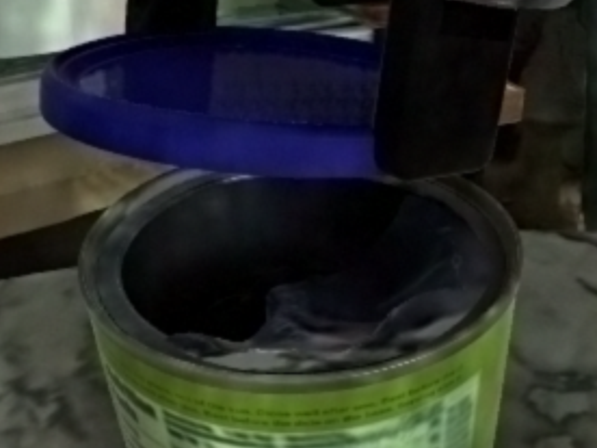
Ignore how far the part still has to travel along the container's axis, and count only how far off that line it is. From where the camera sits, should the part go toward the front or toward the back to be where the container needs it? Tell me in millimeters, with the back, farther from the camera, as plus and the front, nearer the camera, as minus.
-15 mm

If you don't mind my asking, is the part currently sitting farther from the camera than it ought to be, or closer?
farther

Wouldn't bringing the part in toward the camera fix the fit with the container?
Yes

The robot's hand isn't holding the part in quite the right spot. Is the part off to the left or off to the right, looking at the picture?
It's off to the left.

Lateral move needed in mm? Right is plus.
5 mm

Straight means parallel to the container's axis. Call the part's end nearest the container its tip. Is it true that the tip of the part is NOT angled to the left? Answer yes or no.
no

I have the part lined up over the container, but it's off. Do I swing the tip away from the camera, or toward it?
Away from the camera.

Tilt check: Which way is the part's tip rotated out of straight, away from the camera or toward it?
The tip is rotated 4.7° toward the camera.

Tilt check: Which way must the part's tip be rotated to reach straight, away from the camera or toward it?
The tip must be rotated 4.7° away from the camera.
